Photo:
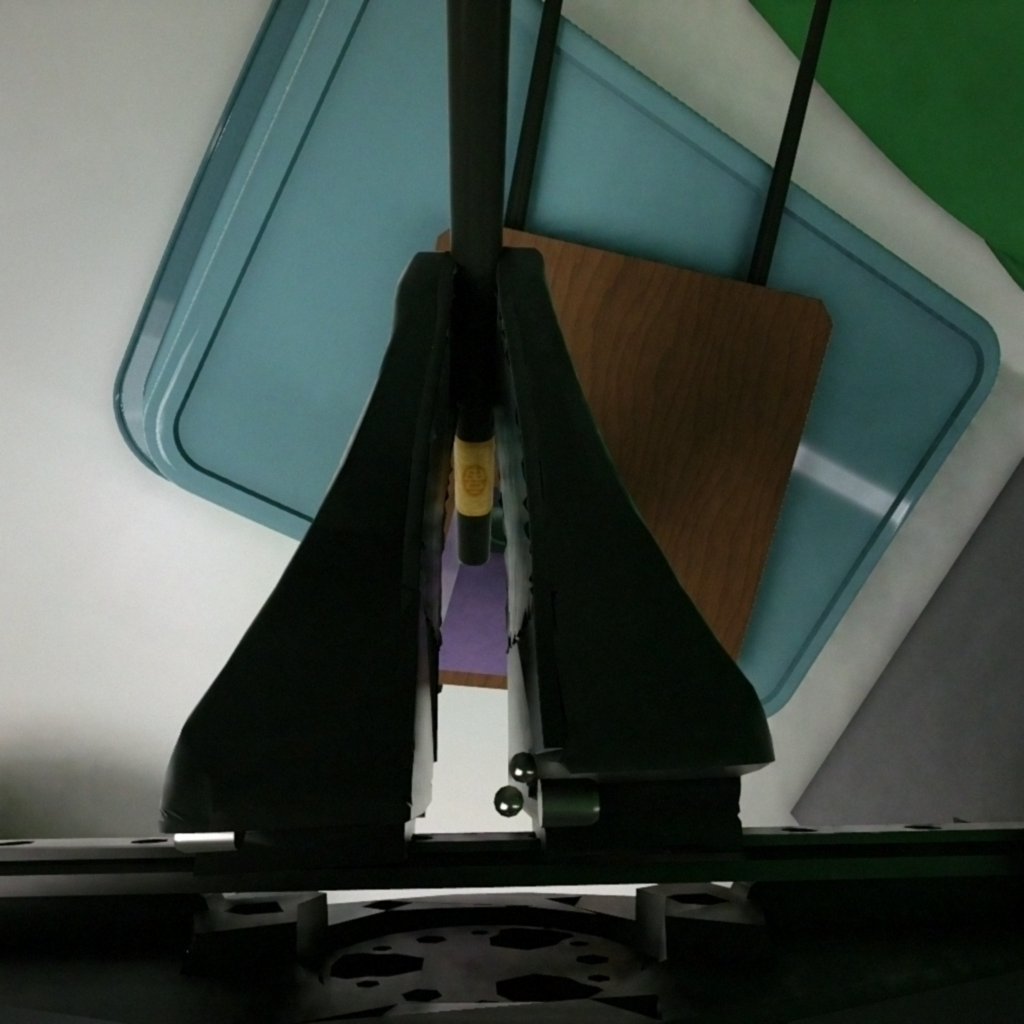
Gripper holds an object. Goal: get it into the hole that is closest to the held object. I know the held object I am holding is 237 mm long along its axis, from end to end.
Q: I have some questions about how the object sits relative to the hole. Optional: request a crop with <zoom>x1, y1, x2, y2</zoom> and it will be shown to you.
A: <zoom>370, 400, 630, 660</zoom>
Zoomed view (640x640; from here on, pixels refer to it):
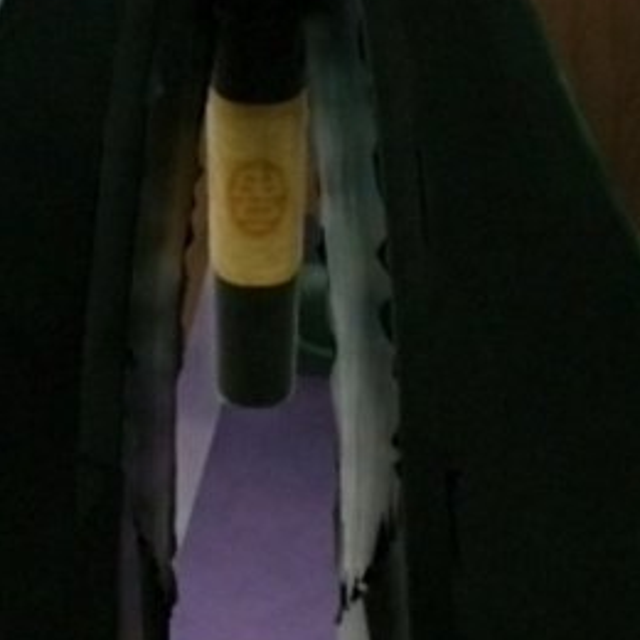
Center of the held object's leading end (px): [255, 380]
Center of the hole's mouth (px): [340, 311]
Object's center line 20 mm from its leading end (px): [256, 227]
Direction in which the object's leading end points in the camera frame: [-0.05, 0.63, 0.78]
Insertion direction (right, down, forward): [-0.24, 0.74, 0.63]
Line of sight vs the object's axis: 35 degrees
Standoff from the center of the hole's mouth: 2.7 mm
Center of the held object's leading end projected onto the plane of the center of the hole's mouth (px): [248, 403]
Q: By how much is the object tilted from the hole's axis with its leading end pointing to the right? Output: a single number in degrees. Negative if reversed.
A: 9
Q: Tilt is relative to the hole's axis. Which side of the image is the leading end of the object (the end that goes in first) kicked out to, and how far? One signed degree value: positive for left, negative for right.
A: -9°
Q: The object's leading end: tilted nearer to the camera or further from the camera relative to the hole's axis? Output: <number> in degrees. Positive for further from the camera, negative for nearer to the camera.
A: 13
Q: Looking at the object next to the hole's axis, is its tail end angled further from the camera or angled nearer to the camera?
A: Nearer
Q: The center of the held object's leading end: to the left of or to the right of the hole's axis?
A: Left
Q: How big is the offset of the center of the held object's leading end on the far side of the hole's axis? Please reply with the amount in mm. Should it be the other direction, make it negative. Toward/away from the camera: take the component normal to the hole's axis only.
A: -15.2
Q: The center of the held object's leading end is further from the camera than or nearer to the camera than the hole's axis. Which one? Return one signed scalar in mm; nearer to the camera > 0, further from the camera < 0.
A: 15.2
